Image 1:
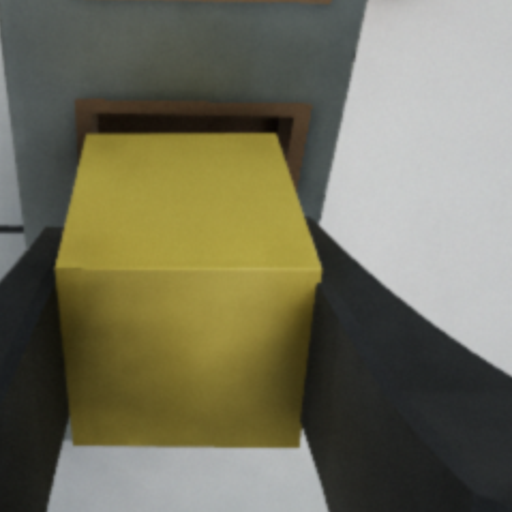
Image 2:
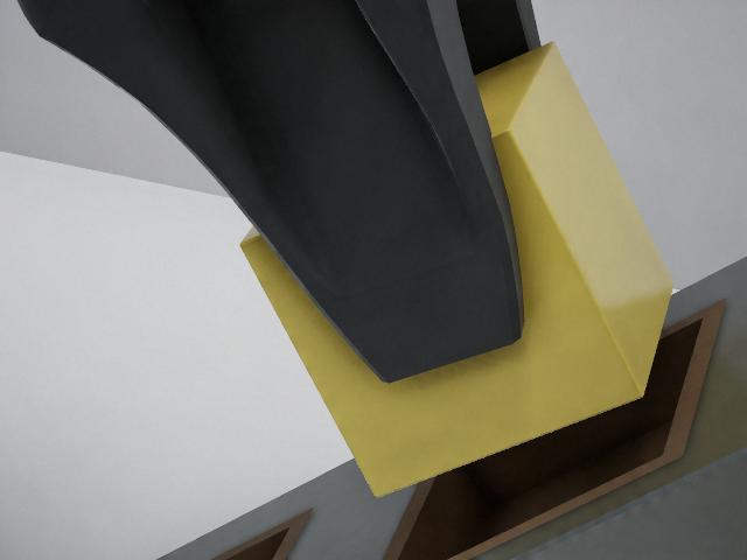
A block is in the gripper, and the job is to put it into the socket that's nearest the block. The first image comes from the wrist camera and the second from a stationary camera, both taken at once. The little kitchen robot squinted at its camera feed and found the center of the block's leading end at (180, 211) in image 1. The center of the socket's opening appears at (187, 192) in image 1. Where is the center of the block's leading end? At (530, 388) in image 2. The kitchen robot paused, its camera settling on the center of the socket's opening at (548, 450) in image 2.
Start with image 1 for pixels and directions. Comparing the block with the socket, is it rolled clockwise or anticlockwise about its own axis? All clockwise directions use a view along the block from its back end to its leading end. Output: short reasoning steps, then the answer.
Across its leading end, its midline runs from (91, 211) to (270, 211)
Matched to the socket, that would run from (90, 209) to (269, 214)
So it's rolled about 2° anticlockwise
So: Anticlockwise
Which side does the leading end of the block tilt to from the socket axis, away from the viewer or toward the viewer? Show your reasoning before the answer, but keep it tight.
If it were straight, the block would be seen about 44° from end-on
It's seen about 37° from end-on
Its back end leans 44 - 37 = 7° toward the viewer, so its leading end points away from the viewer
So: Away
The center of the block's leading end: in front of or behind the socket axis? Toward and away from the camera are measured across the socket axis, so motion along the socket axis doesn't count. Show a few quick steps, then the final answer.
Image 1: leading end at (180, 211), socket at (187, 192)
Image 2: leading end at (530, 388), socket at (548, 450)
Let g be the gap along the axis, d the offset away from image 1's camera, and s the offset to the right in image 1
s ≈ -1.9 mm
In image 1 it looks 4.1 mm out along the axis: 0.67 g + 0.74 d + 0.01 s = 4.1
In image 2 it looks 8.5 mm out along the axis: 0.95 g + 0.09 d - 0.28 s = 8.5
Solving: g = 8.6 mm, d = -2.2 mm
So: In front
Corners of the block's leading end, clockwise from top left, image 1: (85, 133), (276, 132), (264, 281), (95, 281)
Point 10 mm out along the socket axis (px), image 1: (189, 223)
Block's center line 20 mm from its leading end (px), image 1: (182, 276)
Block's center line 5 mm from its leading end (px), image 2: (514, 358)
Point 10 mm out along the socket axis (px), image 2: (509, 392)
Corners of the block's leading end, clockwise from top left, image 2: (431, 380), (675, 284), (644, 397), (375, 499)
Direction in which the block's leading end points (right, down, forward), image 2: [0.45, 0.86, 0.24]
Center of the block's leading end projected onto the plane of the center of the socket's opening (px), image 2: (562, 437)
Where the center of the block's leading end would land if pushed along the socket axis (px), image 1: (179, 185)
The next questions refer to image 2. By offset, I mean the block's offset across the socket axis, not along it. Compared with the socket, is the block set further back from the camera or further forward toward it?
Further back
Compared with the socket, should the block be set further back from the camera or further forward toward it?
Further forward
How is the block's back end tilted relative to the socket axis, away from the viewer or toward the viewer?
Toward
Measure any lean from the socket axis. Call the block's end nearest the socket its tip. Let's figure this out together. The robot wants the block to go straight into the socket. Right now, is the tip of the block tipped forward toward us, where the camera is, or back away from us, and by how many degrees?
Back away from us, 2 degrees.
